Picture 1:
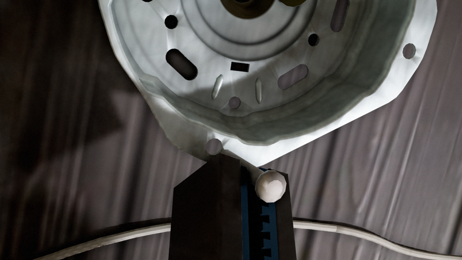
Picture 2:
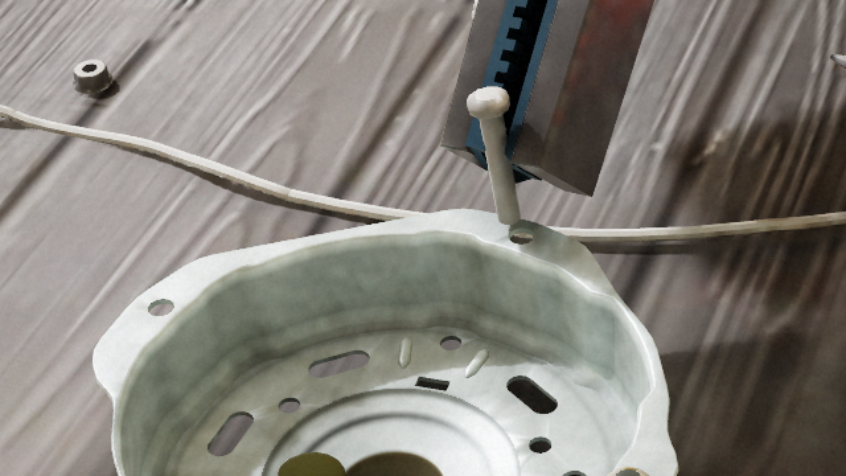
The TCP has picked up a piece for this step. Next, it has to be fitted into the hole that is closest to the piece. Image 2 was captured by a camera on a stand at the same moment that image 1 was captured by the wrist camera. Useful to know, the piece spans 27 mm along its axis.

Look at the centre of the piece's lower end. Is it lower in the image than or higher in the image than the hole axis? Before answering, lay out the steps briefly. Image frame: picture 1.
Leading end at [224, 156], hole at [213, 146]
Gap along the axis ≈ 1.7 mm
Pushed straight in, it lands at [222, 154]
Its miss has a component of 8.5 px toward the bottom of the picture
Scale that way ≈ 3.55 px/mm
Offset = 8.5 / 3.55 = 2.4 mm
Final answer: lower

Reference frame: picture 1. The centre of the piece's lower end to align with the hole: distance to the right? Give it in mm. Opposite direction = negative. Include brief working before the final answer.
Leading end at [224, 156], hole at [213, 146]
Gap along the axis ≈ 1.7 mm
Pushed straight in, it lands at [222, 154]
Its miss has a component of 8.3 px to the right
Scale that way ≈ 3.53 px/mm
Offset = 8.3 / 3.53 = 2.4 mm
Final answer: -2.4

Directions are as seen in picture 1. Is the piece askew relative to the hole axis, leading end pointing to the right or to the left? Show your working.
Leading end at [224, 156]
20 mm back along its center line: [259, 178]
If it were straight, that would be at [251, 179]
The difference has a component of 7.3 px to the right
At about 3.95 px/mm, that's 7.3 / 3.95 = 1.8 mm
Its tail end leans asin(1.8 / 20) = 5° that way, so its leading end points to the left
Final answer: left
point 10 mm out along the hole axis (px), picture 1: [226, 157]
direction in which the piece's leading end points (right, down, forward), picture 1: [-0.42, -0.23, 0.88]
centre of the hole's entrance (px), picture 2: [521, 236]
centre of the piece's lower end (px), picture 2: [509, 220]
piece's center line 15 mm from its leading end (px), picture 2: [497, 152]
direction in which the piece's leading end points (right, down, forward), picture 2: [0.17, 0.78, 0.61]
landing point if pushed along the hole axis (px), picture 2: [510, 227]

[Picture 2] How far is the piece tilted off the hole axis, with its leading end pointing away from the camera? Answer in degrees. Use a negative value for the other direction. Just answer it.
-1
